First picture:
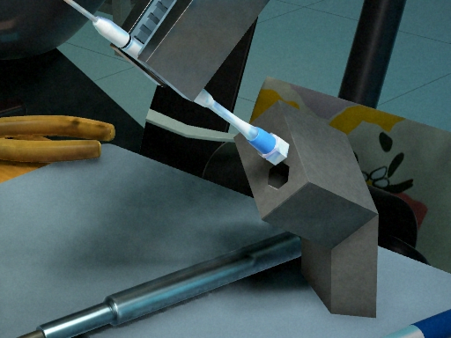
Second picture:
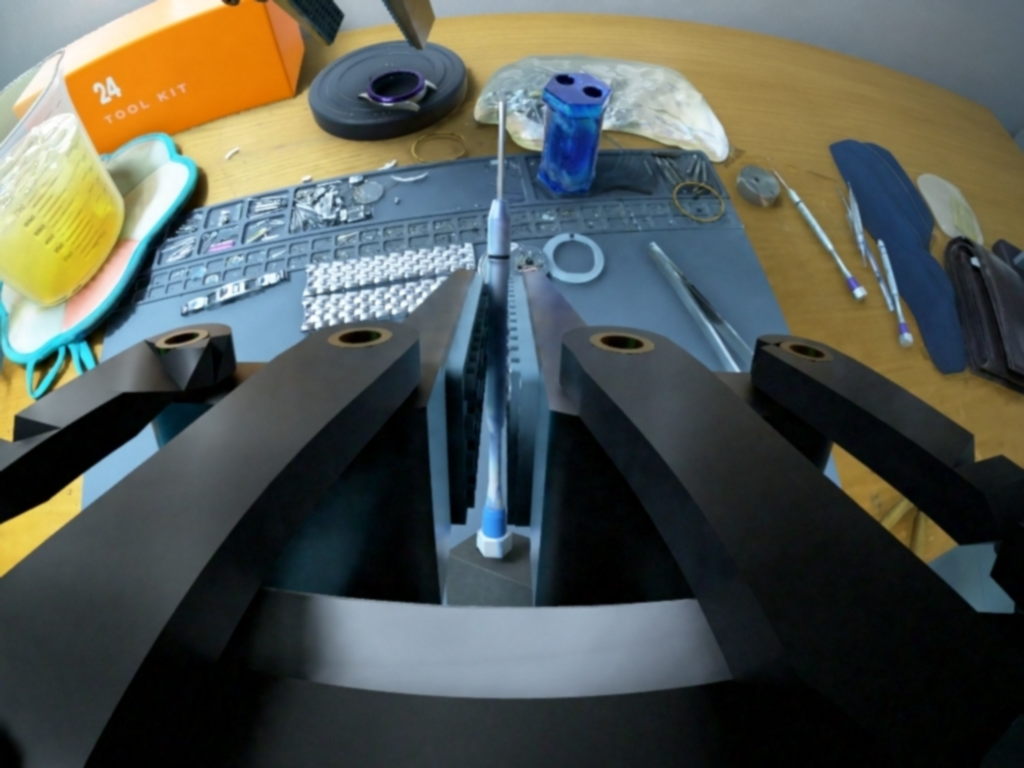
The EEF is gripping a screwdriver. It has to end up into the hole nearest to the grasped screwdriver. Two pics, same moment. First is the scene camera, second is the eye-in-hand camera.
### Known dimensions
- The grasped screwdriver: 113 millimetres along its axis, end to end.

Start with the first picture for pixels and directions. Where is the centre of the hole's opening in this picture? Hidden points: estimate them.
(278, 175)
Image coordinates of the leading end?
(278, 152)
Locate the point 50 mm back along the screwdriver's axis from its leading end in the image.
(183, 84)
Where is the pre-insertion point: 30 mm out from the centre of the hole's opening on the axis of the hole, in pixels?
(217, 147)
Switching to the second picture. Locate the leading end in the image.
(494, 548)
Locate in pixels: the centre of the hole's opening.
(493, 549)
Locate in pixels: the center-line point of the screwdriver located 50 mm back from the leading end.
(496, 377)
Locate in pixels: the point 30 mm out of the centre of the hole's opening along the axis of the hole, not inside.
(494, 454)
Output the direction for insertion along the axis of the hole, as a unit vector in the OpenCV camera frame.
[-0.03, 0.98, 0.21]
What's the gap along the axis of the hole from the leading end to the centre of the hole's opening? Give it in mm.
4.3 mm
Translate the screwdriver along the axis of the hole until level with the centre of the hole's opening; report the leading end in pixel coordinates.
(494, 561)
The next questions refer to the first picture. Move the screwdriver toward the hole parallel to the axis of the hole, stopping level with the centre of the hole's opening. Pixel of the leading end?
(286, 156)
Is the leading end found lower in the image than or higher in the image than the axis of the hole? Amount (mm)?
higher, 6.9 mm
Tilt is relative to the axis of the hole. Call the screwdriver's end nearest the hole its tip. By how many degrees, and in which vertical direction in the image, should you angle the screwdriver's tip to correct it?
8° up
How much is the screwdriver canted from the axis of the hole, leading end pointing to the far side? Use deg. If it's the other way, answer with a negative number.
0
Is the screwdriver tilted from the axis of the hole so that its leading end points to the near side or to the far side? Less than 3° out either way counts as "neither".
neither
